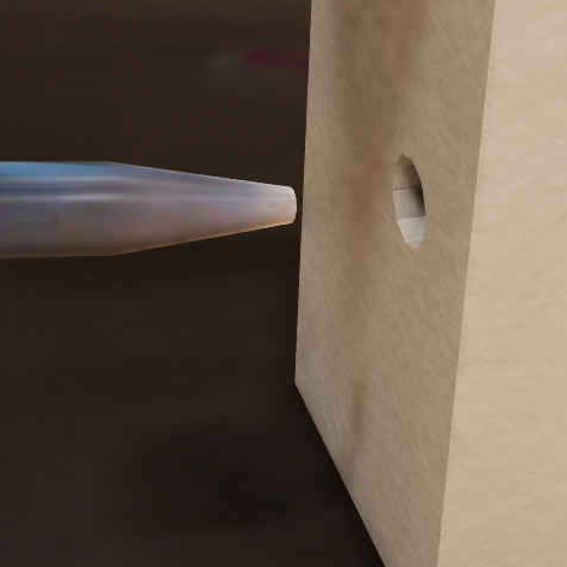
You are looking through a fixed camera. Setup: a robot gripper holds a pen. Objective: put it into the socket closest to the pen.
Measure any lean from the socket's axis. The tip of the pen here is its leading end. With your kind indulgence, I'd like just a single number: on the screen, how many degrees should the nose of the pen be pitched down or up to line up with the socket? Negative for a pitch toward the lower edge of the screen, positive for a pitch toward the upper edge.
+5°

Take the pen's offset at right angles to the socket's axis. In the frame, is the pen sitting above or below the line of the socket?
Above

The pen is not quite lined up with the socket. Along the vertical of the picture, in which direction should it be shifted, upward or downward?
Downward

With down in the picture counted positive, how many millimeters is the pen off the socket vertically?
-1.3 mm

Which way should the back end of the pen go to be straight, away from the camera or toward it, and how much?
Away from the camera, 2 degrees.

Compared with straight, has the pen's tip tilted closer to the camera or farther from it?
Farther from the camera.

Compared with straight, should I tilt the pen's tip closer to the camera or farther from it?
Closer to the camera.

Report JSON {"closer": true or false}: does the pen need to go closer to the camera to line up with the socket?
{"closer": true}
